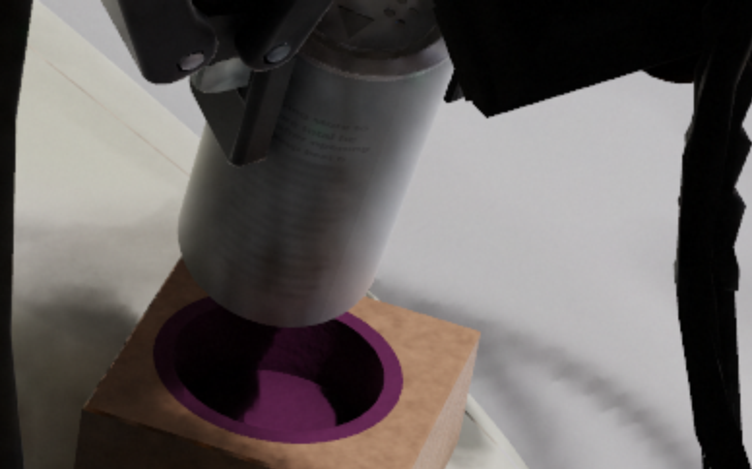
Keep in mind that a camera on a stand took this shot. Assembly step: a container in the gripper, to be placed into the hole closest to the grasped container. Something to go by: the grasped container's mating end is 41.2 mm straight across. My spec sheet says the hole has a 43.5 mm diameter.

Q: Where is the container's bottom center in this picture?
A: (279, 239)
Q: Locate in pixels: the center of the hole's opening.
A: (278, 364)
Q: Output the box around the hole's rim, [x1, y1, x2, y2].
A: [172, 301, 384, 431]
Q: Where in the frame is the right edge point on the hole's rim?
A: (384, 382)
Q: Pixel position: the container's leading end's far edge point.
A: (296, 157)
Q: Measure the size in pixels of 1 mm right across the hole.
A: 4.9
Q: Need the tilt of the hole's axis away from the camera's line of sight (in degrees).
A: 53.5 degrees
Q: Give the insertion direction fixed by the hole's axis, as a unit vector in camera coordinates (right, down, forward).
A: [-0.15, 0.79, 0.59]
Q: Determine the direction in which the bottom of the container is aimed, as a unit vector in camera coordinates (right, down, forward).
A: [-0.20, 0.50, 0.84]
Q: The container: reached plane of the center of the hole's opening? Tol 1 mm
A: No
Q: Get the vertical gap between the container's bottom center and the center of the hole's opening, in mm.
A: 27 mm
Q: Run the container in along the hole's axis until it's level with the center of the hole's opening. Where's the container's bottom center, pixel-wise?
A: (261, 347)
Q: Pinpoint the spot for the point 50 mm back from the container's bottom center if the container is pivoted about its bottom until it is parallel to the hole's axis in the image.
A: (314, 27)
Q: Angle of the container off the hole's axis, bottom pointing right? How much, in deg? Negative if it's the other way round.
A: -5.1
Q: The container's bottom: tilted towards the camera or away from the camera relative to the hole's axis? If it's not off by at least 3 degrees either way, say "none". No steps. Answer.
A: Away
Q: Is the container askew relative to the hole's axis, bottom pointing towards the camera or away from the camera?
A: Away
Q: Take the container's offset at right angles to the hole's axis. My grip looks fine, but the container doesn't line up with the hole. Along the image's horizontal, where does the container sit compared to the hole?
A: To the left of it.
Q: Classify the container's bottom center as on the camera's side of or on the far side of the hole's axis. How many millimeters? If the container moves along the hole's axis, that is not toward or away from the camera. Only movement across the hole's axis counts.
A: Far side, 5 mm
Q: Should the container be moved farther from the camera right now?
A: No
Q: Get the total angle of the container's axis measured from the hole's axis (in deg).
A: 21.9 degrees
